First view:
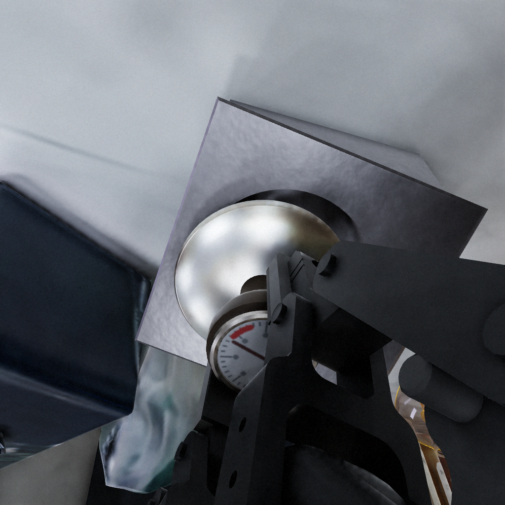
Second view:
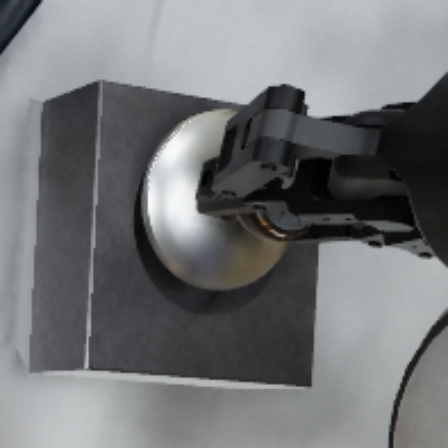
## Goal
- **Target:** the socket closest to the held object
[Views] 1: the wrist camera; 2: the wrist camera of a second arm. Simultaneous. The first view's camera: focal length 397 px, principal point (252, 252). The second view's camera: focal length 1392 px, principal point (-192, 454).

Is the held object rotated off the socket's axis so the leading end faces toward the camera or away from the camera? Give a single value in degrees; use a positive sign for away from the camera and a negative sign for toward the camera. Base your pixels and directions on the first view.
-6
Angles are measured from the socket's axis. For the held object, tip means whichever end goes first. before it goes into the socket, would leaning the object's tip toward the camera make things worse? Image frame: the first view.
yes
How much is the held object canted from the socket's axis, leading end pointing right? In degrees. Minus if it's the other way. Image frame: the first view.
-3
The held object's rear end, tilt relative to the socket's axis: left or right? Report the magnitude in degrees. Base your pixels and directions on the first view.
3° right
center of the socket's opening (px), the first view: (282, 276)
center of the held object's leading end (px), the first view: (262, 284)
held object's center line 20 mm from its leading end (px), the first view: (262, 310)
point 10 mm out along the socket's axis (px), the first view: (283, 285)
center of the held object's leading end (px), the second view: (219, 201)
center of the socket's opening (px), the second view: (210, 224)
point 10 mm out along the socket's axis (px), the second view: (226, 221)
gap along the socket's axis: 9.3 mm
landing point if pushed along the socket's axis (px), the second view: (205, 204)
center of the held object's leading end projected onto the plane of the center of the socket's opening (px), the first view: (263, 276)
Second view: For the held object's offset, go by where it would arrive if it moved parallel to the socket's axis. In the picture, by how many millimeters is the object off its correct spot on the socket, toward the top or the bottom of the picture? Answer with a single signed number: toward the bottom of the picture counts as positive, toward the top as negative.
-8.5 mm
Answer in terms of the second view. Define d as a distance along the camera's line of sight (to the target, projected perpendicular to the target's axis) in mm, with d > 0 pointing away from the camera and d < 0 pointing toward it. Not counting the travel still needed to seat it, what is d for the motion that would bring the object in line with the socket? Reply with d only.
0.8
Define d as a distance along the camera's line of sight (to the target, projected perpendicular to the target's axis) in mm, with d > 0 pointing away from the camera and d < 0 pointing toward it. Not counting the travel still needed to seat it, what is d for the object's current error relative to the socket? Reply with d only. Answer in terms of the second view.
-0.8
